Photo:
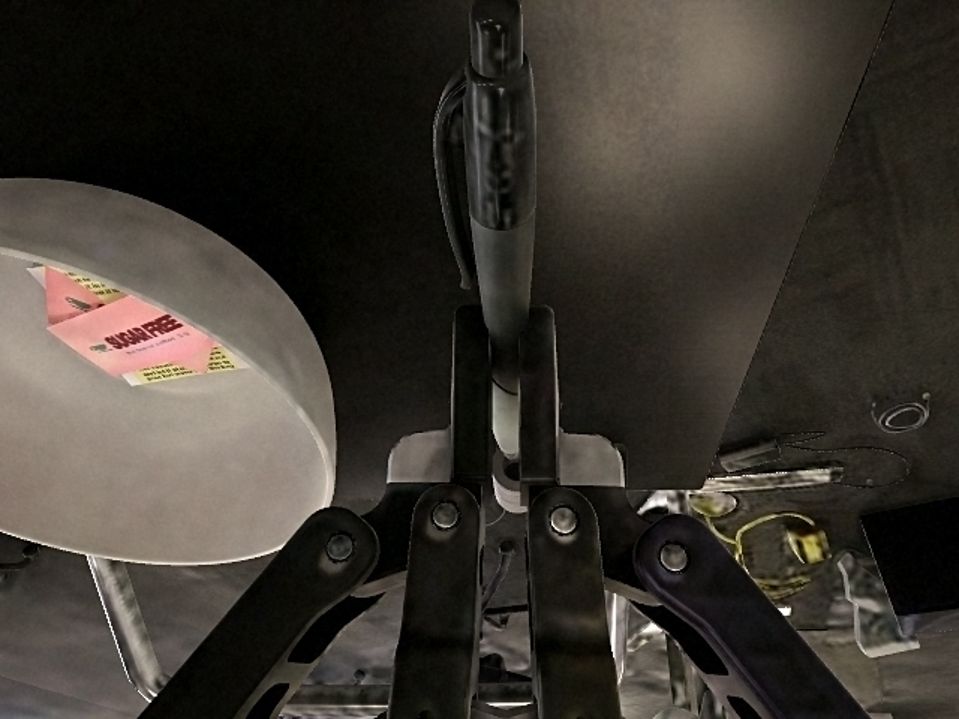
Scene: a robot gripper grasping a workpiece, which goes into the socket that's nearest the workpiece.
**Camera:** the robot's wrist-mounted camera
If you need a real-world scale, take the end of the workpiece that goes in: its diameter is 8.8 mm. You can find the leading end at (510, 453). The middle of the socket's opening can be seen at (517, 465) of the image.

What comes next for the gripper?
Tilt the workpiece's rear end 4 degrees down in the image, pivoting on its leading end. Shift the workpiece 2.2 mm right and 2.4 mm up in the image. Then guide it straight in.

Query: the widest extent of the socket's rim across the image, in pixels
32 px

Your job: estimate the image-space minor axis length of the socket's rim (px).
31 px

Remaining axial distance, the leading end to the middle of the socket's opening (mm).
Unclear from nearly end-on: roughly 5 to 28 mm. A look from the side would help.

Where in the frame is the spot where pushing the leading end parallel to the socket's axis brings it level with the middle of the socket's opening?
(511, 472)
